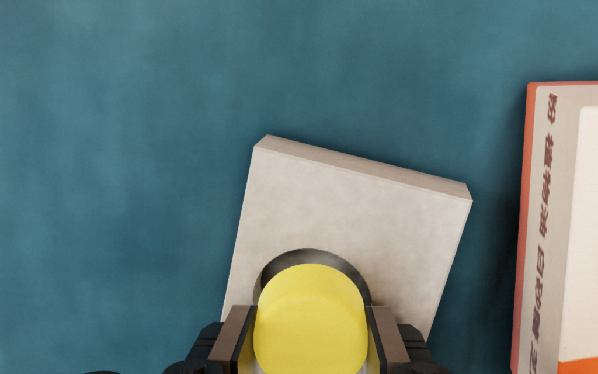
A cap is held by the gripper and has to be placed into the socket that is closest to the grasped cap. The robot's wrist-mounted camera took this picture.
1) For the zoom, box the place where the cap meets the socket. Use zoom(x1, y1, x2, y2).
zoom(190, 134, 430, 374)
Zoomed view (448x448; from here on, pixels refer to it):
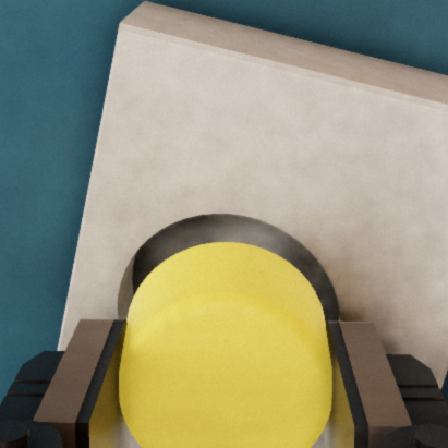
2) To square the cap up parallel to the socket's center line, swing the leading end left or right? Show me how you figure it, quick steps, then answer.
Leading end at [225, 332]
10 mm back along its center line: [225, 367]
If it were straight, that would be at [216, 366]
The difference has a component of 9.4 px right
At about 6.87 px/mm, that's 9.4 / 6.87 = 1.4 mm
Its back end leans asin(1.4 / 10) = 8° that way, so its leading end points left
Answer: Right
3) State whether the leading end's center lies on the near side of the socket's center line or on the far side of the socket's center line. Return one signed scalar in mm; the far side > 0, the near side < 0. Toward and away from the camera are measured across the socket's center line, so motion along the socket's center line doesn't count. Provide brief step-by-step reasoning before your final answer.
Leading end at [225, 332], socket at [227, 318]
Gap along the axis ≈ 3.4 mm
Pushed straight in, it lands at [228, 322]
Its miss has a component of 3.1 px to the far side
Scale that way ≈ 5.6 px/mm
Offset = 3.1 / 5.6 = 0.6 mm
Answer: 0.6
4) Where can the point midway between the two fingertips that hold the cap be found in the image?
[226, 400]
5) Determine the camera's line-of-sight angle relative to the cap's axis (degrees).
29 degrees
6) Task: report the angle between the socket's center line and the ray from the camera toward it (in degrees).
29 degrees
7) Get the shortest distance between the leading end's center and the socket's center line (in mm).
0.7 mm
